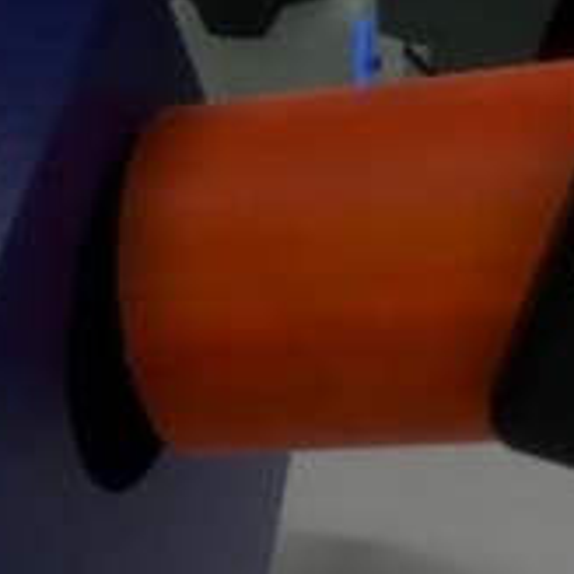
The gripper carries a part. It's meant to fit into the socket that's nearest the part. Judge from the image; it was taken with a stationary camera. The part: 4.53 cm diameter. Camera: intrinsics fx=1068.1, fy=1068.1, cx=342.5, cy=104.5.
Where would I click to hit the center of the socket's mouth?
(146, 303)

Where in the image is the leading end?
(187, 277)

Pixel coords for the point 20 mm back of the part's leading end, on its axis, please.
(333, 265)

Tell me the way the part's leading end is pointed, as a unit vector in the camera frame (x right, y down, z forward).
[-0.97, 0.11, 0.20]

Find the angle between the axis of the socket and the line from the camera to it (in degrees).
69

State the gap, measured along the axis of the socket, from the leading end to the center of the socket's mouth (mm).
4

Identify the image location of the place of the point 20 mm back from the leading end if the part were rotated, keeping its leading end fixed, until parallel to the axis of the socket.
(334, 289)

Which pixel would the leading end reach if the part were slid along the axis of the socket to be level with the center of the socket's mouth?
(158, 274)

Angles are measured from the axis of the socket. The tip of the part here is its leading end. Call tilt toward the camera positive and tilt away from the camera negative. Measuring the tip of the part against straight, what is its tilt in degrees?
-2°

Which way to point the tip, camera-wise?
Toward the camera.

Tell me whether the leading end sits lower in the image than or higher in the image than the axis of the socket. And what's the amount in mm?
4 mm higher

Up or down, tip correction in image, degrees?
Up 9°

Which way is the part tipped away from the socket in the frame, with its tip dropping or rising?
dropping

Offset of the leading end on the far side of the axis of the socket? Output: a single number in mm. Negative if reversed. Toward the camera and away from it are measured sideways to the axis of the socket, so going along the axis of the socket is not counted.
+3
